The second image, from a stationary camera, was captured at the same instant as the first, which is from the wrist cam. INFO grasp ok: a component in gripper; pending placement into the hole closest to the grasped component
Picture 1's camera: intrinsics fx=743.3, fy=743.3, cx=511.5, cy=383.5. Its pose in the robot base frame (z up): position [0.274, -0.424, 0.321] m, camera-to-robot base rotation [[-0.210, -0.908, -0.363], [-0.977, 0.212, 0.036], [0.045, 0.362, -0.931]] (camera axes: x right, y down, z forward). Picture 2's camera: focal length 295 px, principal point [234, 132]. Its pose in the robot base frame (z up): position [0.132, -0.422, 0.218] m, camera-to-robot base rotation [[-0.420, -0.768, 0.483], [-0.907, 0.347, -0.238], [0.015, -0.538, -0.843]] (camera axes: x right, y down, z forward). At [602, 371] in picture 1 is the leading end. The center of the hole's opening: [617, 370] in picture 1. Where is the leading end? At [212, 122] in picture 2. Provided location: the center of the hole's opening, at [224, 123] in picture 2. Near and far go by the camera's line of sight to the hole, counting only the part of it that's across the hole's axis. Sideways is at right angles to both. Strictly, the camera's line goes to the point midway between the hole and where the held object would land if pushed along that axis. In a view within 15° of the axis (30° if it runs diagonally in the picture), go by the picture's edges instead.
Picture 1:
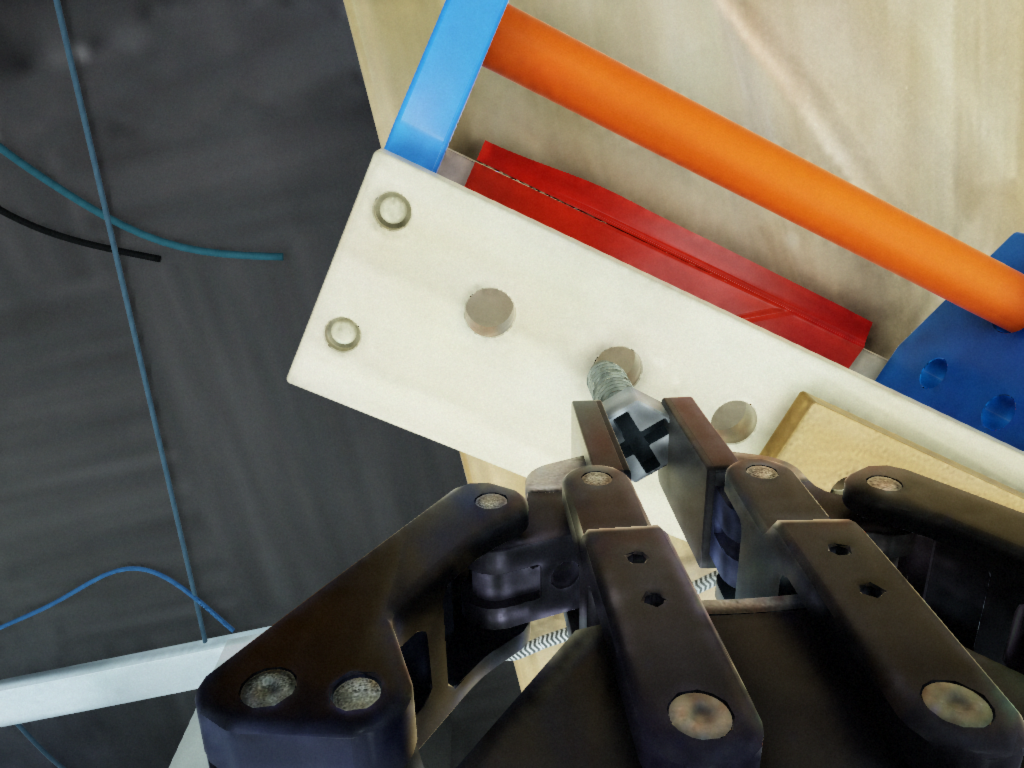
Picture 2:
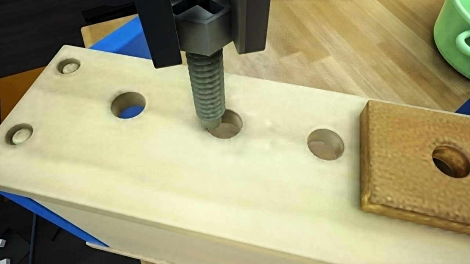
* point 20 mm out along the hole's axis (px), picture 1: [631, 396]
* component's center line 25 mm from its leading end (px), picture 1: [617, 401]
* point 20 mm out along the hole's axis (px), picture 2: [223, 89]
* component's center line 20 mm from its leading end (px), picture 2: [208, 86]
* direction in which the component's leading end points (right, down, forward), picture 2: [0.00, 0.57, 0.82]
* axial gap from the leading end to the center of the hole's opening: 1.8 mm
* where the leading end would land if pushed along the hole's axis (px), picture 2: [212, 124]
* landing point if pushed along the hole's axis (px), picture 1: [601, 369]
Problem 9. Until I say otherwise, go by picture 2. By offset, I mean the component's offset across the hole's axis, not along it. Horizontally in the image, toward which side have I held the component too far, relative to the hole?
The left.
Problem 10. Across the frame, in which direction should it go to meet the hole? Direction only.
right
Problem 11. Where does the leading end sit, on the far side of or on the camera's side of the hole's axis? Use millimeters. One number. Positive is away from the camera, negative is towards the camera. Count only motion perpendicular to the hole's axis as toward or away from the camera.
-0.5
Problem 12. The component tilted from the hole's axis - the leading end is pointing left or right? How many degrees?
1° right
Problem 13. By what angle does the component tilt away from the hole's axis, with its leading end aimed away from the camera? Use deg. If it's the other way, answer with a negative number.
-2
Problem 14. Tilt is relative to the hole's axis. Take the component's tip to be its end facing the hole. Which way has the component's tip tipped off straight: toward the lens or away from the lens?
Toward the lens, by 2°.
